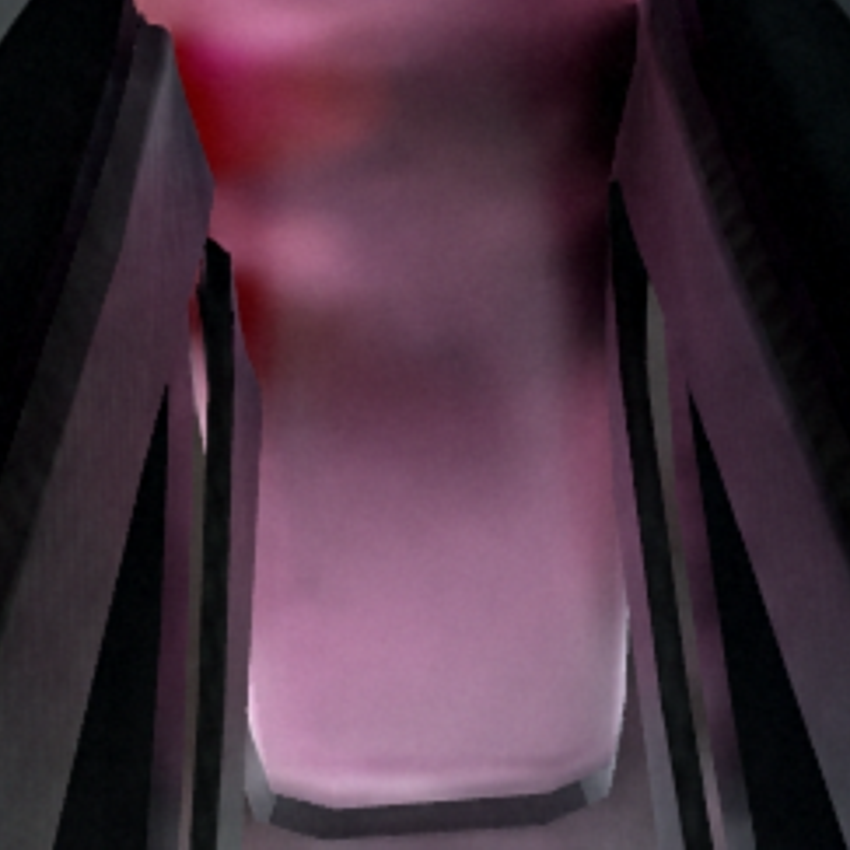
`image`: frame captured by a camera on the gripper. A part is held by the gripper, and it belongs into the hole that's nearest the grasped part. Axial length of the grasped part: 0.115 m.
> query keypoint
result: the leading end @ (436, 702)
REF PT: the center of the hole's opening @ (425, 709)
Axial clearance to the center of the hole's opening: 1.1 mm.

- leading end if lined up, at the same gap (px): (425, 702)
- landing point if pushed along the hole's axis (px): (436, 709)
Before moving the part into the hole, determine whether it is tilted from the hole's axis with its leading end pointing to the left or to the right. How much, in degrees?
right, 1°
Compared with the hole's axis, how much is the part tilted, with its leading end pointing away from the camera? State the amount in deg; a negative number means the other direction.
-5
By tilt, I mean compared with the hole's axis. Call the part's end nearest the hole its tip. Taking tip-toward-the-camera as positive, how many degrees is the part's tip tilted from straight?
5 degrees
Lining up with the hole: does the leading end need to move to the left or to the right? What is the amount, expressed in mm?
left, 0.6 mm
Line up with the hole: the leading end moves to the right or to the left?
left
